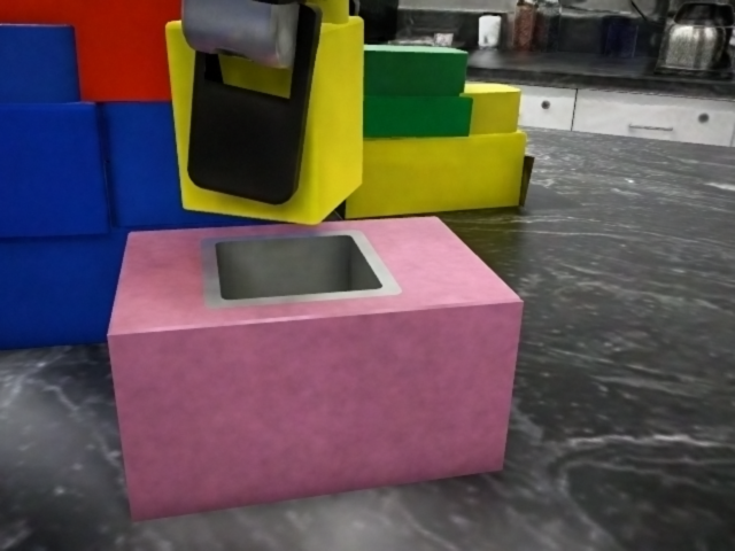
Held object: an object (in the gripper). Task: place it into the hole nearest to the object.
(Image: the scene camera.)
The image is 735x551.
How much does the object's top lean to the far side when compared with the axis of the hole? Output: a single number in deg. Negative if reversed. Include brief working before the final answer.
Bottom at (277, 195)
20 mm back along its center line: (273, 107)
If it were straight, that would be at (275, 106)
The difference has a component of 0.4 px to the near side
At about 0.8 px/mm, that's 0.4 / 0.8 = 0.5 mm
Its top leans asin(0.5 / 20) = 1° that way, so its bottom points to the far side
So: -1
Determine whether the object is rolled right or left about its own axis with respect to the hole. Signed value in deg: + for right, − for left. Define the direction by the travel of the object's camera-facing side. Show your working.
Across its bottom, its midline runs from (215, 187) to (342, 202)
Matched to the hole, that would run from (206, 199) to (344, 190)
So it's rolled about 31° left
So: -31
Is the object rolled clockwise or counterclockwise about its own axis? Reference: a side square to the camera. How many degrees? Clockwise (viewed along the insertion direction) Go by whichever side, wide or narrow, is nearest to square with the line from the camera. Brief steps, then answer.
Across its bottom, its midline runs from (215, 187) to (342, 202)
Square to the camera, that would run from (206, 196) to (346, 193)
So it's rolled about 25° clockwise
So: 25 degrees clockwise
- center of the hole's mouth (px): (293, 263)
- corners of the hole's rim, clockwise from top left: (214, 242), (350, 234), (384, 288), (221, 300)
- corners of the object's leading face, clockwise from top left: (179, 209), (245, 170), (363, 182), (317, 226)
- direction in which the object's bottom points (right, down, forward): [-0.01, 0.91, 0.42]
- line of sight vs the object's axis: 72 degrees
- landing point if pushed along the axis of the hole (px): (278, 263)
